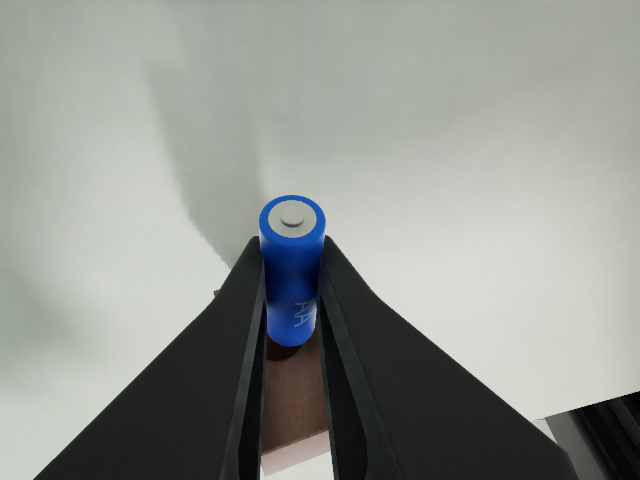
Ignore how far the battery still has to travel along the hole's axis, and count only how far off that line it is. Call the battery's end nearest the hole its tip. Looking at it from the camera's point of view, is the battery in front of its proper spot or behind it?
behind
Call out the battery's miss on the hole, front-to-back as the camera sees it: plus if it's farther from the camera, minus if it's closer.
+1.8 mm
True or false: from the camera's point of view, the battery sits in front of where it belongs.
False
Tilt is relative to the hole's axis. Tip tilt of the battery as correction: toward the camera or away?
As correction, the tip should be tilted 2° away from the camera.
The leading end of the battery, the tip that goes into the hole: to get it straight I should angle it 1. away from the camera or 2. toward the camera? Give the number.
1
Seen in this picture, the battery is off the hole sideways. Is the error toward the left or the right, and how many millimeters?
Toward the right, 3.8 mm
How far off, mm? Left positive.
-3.8 mm
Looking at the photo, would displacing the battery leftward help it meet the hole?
Yes
